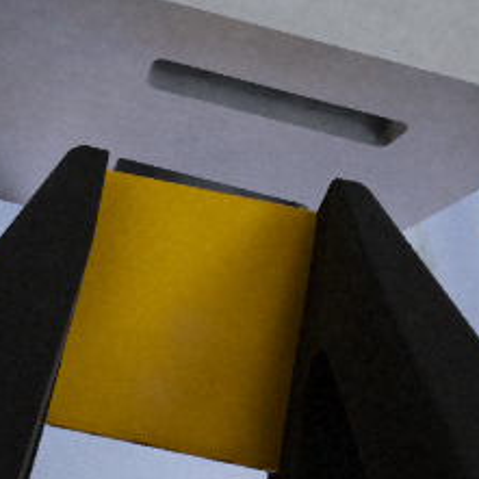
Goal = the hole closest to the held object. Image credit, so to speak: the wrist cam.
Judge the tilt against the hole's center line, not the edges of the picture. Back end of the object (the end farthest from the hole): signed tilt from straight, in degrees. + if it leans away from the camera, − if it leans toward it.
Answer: 4°
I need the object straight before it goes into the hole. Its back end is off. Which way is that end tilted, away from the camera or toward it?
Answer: Away from the camera.
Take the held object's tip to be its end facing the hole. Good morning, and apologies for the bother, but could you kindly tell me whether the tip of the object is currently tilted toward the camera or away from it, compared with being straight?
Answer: Toward
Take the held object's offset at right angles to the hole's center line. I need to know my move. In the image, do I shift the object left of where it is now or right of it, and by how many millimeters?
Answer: Right of it, 4.5 mm
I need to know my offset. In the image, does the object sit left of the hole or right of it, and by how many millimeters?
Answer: Left of it, 4.5 mm
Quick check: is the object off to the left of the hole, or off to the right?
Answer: It's off to the left.
